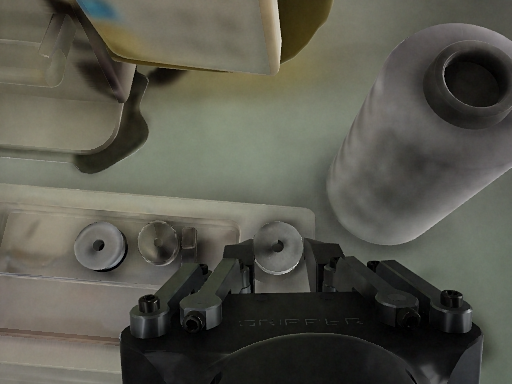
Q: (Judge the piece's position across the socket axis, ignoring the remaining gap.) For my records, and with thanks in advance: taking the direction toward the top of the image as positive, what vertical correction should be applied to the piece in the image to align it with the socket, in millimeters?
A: -3.4 mm
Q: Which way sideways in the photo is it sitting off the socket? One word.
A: right
